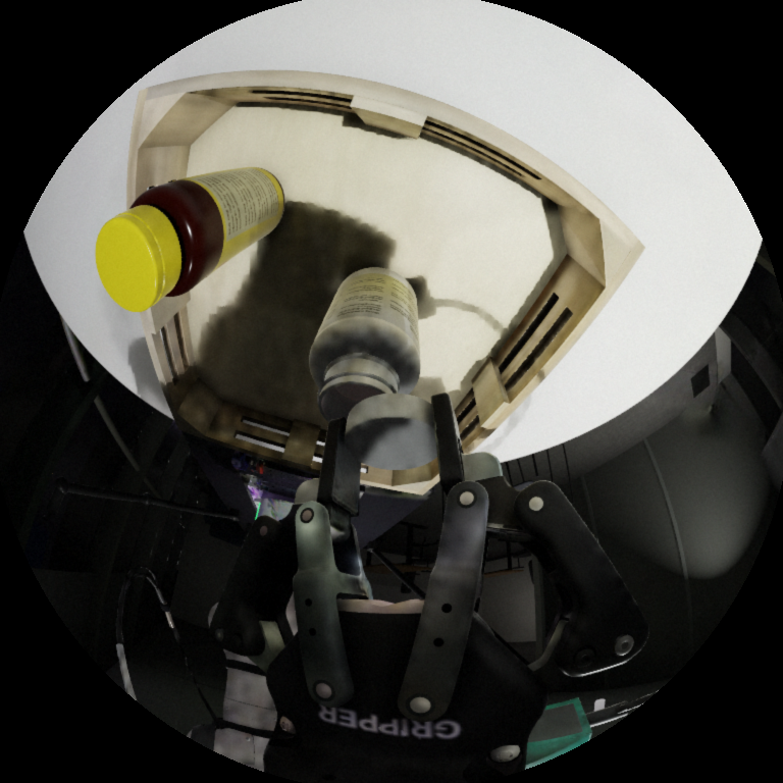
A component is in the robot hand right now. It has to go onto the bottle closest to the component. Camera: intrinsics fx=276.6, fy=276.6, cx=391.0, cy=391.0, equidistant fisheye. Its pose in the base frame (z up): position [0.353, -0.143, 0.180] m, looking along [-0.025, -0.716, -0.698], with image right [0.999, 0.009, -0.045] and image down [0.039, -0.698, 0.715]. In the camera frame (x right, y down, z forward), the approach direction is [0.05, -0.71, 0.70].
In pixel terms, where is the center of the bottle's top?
[356, 410]
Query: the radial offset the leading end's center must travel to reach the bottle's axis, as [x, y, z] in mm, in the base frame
[-16.9, 1.5, 0.0]
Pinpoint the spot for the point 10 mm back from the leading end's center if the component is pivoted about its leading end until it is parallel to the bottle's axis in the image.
[393, 445]
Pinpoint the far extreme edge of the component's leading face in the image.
[389, 450]
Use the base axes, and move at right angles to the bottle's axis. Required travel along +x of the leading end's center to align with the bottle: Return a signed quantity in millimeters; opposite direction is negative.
-16.9
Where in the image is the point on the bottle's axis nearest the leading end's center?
[354, 421]
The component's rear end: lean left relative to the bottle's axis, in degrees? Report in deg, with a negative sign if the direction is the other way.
-1
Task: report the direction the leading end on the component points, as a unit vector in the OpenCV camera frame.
[0.03, -0.72, 0.69]
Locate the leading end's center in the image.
[394, 425]
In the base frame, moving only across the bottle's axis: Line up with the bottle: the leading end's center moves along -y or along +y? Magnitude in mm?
+y, 1.5 mm
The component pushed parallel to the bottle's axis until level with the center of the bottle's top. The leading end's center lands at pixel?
[395, 414]
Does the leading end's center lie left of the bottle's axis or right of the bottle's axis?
right
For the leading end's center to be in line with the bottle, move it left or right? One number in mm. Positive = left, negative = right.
17.0
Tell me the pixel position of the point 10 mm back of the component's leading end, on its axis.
[394, 445]
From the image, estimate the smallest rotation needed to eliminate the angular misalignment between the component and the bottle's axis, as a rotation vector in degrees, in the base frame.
[-1, -1, 0]
